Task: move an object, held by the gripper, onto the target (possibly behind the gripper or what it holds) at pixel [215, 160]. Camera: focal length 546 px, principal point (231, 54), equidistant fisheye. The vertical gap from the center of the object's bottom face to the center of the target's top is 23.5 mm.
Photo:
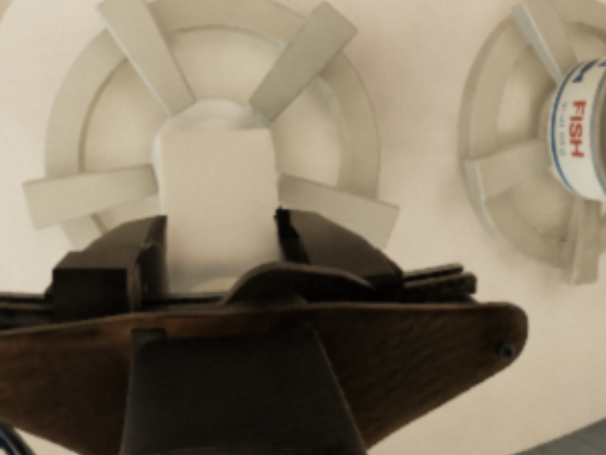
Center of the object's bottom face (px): (215, 179)
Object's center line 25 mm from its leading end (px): (219, 223)
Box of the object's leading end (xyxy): [157, 127, 270, 225]
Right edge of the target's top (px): (261, 160)
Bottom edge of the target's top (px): (215, 206)
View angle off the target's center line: 6°
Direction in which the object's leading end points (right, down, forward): [-0.07, -0.31, 0.95]
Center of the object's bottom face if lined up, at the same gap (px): (219, 166)
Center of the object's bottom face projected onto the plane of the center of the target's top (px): (211, 172)
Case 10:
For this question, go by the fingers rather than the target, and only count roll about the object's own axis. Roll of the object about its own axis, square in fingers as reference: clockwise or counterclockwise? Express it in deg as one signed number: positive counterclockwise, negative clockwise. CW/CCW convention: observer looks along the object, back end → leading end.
-2
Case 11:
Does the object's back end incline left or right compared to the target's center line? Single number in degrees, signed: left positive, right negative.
+1
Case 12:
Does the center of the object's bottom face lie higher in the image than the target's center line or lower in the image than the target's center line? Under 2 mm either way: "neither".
Lower
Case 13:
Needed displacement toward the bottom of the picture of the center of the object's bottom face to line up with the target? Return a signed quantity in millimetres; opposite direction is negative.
-4
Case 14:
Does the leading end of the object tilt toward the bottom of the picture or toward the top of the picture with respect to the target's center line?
Up
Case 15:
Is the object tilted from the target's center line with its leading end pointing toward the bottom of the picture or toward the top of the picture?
Up
